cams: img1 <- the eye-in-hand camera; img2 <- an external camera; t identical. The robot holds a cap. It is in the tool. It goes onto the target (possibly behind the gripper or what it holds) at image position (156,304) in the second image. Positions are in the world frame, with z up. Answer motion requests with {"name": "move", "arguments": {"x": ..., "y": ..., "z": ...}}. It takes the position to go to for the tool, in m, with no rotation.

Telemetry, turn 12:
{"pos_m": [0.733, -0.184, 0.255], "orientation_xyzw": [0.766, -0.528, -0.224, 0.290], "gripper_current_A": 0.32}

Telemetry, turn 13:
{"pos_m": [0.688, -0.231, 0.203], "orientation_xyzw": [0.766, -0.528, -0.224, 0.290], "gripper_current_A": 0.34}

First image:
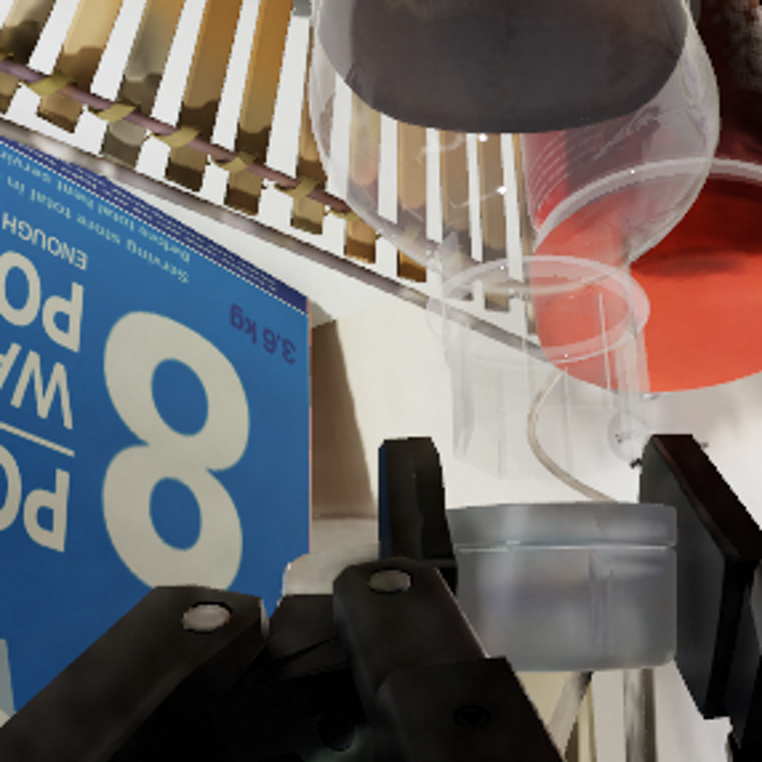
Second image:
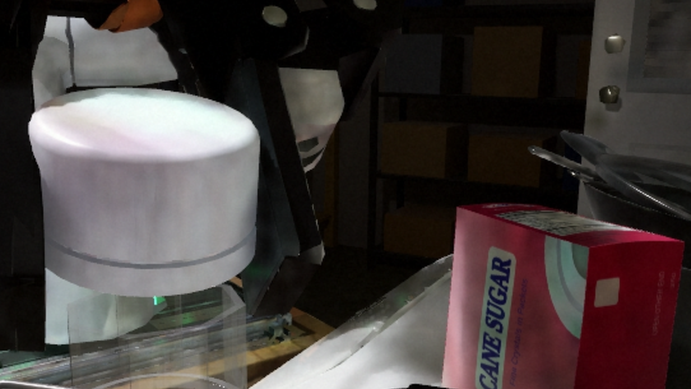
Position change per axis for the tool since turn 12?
[-0.045, -0.047, -0.052]
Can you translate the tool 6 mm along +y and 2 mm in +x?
{"name": "move", "arguments": {"x": 0.690, "y": -0.225, "z": 0.203}}
